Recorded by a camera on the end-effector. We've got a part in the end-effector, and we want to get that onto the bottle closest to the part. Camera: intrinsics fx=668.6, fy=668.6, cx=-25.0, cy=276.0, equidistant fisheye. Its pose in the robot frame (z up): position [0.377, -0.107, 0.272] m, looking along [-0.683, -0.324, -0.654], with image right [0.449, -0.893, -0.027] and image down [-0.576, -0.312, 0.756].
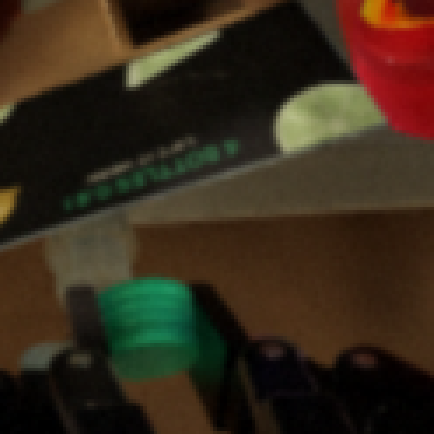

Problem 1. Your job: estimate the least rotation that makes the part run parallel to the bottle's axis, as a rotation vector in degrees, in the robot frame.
[-7, 10, 0]
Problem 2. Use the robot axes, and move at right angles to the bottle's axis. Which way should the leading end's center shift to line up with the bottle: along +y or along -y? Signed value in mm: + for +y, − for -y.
7.9
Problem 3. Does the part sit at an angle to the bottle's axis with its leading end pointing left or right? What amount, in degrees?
1 degree right
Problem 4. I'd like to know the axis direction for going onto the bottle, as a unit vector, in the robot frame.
[0.00, 0.00, -1.00]
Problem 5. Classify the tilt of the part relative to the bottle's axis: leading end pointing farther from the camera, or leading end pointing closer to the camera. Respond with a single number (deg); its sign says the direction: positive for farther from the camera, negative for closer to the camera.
-12
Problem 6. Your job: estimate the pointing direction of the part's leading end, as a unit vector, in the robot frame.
[0.18, 0.12, -0.98]
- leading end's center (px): (141, 300)
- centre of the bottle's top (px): (97, 295)
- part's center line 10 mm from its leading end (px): (146, 337)
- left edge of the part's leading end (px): (90, 306)
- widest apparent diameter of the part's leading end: 103 px
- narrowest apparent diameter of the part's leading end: 45 px
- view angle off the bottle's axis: 51 degrees
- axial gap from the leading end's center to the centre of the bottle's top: 4.1 mm
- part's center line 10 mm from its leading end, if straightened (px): (146, 333)
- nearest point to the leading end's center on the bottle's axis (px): (98, 308)
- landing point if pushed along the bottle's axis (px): (139, 287)
